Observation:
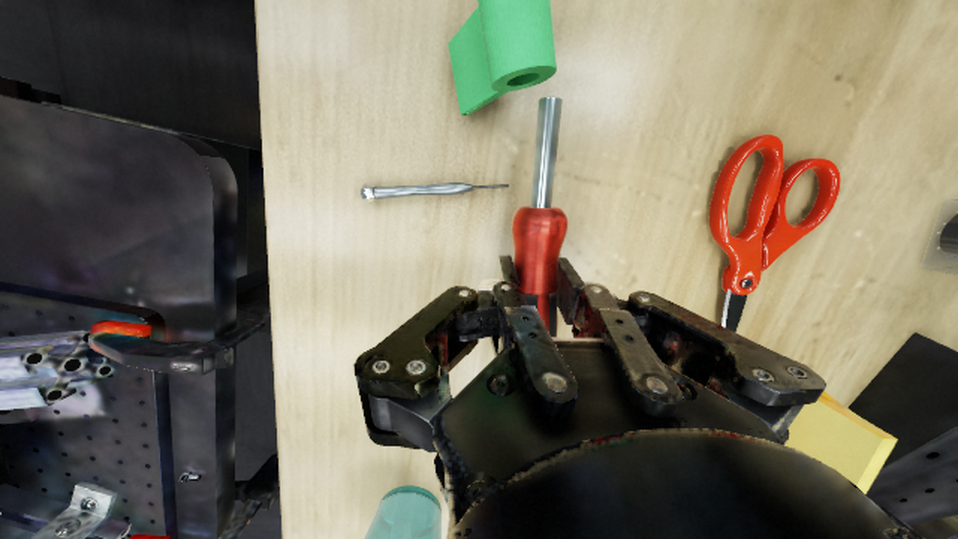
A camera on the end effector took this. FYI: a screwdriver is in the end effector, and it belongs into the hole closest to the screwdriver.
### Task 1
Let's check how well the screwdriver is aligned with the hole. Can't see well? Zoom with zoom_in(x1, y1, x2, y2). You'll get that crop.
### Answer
zoom_in(450, 40, 600, 190)
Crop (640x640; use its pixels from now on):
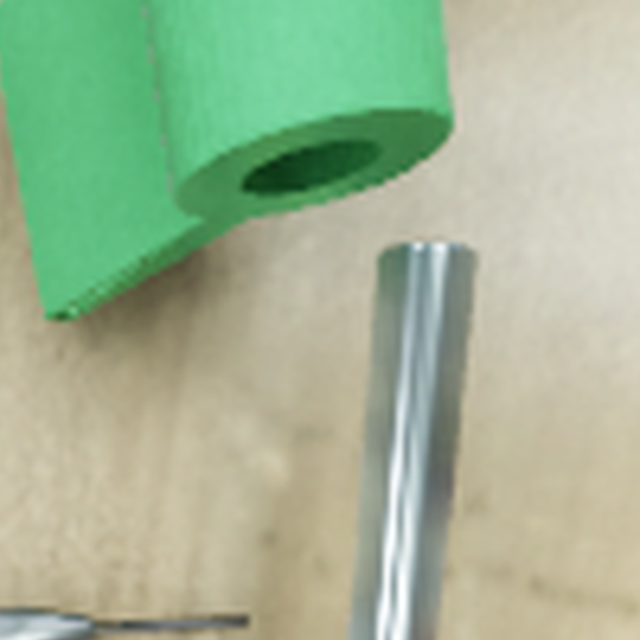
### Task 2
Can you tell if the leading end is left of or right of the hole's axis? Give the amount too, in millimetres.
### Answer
11 mm right
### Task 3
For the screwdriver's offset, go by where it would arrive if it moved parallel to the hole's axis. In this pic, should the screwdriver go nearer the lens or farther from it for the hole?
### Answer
Nearer
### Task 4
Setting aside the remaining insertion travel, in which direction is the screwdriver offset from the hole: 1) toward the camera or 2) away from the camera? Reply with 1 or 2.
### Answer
2
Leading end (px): (427, 252)
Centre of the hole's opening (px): (309, 169)
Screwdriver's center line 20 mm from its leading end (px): (410, 452)
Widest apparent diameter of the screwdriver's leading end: 102 px
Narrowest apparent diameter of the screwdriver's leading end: 23 px
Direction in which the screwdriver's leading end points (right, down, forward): [0.02, -0.95, -0.32]
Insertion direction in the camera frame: [-0.18, -0.94, -0.27]
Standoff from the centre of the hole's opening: 9 mm
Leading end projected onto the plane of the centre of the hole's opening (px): (418, 162)
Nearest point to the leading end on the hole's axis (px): (321, 261)
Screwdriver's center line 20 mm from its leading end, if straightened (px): (447, 448)
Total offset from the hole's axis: 14 mm
